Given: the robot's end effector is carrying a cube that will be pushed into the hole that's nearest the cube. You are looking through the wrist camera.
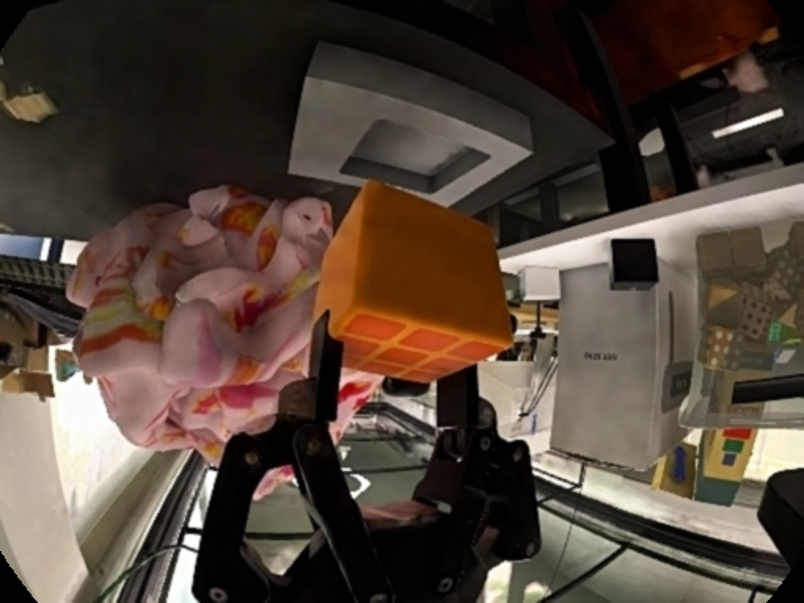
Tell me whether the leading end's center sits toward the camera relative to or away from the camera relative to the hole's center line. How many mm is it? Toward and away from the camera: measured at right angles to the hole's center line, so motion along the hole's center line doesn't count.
toward, 5.7 mm
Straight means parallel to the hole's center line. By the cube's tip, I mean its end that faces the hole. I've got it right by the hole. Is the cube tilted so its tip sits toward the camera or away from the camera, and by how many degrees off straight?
Tip away from the camera, 23°
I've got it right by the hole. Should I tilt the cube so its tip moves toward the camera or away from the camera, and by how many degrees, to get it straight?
Tip toward the camera, 23°
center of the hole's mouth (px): (409, 162)
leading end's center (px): (402, 238)
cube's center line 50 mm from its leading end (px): (395, 341)
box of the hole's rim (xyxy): [338, 114, 492, 196]
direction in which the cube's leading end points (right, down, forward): [0.06, -0.86, 0.50]
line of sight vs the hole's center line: 59°
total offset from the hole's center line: 5.7 mm
